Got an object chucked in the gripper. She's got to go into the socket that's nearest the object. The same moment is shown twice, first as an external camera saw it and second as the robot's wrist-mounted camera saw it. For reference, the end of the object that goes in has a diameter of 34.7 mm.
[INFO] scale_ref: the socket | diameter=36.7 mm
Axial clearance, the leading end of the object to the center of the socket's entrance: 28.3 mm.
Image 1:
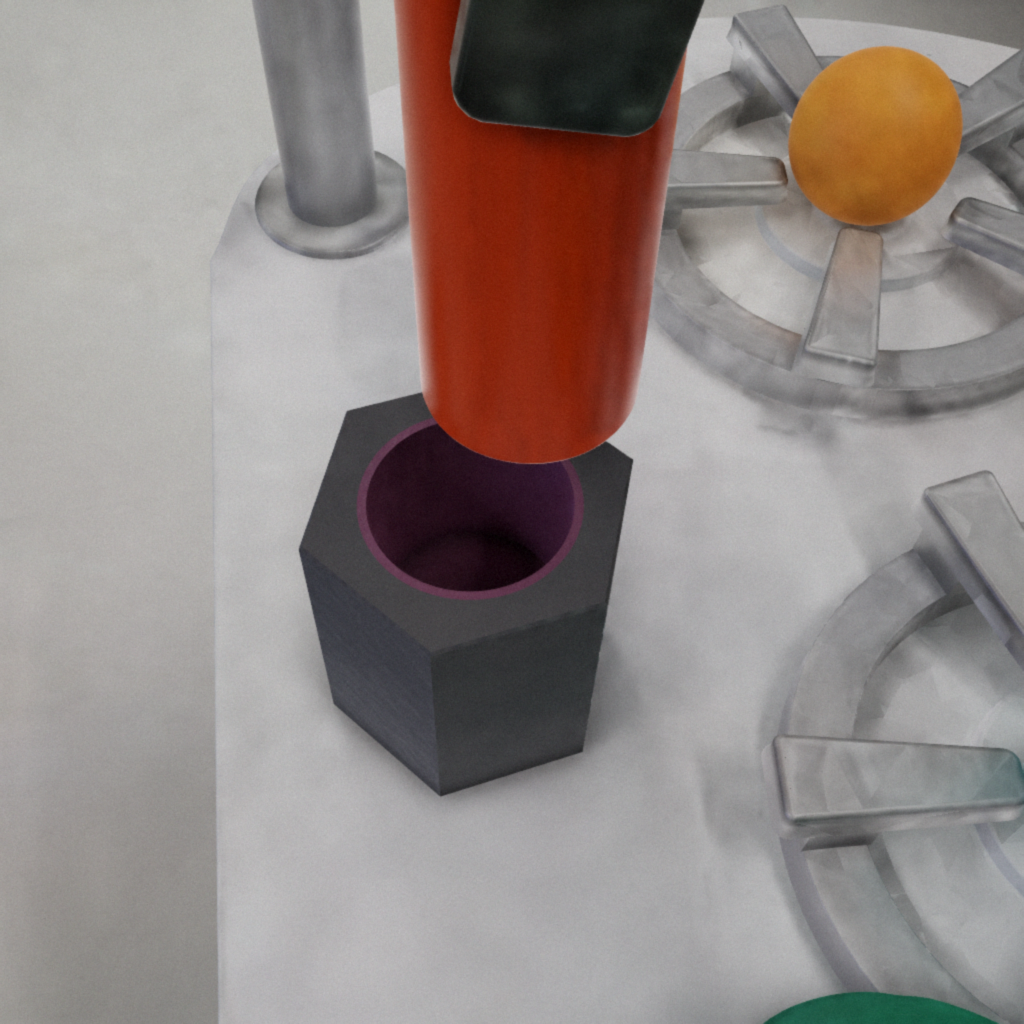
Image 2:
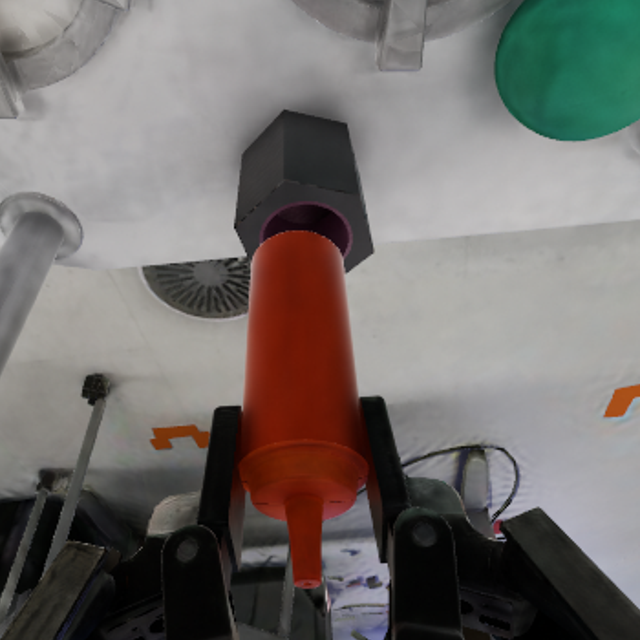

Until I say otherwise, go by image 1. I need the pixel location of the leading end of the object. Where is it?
x=529, y=378
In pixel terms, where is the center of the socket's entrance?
x=470, y=501
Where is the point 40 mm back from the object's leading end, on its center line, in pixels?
x=536, y=184
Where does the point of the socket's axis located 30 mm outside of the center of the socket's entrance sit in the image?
x=469, y=392
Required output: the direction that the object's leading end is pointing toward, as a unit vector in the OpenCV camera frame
[-0.01, 0.56, 0.83]
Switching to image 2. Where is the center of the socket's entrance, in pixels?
x=305, y=240
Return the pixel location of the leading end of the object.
x=297, y=266
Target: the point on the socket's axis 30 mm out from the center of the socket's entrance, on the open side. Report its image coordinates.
x=308, y=288
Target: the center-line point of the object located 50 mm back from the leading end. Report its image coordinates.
x=300, y=371
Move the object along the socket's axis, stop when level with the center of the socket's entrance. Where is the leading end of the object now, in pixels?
x=296, y=222
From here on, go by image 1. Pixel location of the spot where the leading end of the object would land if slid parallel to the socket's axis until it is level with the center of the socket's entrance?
x=524, y=481
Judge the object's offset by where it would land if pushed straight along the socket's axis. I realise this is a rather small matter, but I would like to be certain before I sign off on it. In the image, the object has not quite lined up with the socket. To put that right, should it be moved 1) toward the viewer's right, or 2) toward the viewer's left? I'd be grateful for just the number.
2
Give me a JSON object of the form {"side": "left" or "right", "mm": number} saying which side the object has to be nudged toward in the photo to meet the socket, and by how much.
{"side": "left", "mm": 9.5}
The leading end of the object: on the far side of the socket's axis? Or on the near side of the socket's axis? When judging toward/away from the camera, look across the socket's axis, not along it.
Far side
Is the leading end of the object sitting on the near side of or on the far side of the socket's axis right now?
Far side
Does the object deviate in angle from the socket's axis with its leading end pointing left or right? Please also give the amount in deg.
Right, 1°
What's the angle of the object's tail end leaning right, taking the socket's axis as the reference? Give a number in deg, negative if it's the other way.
-1
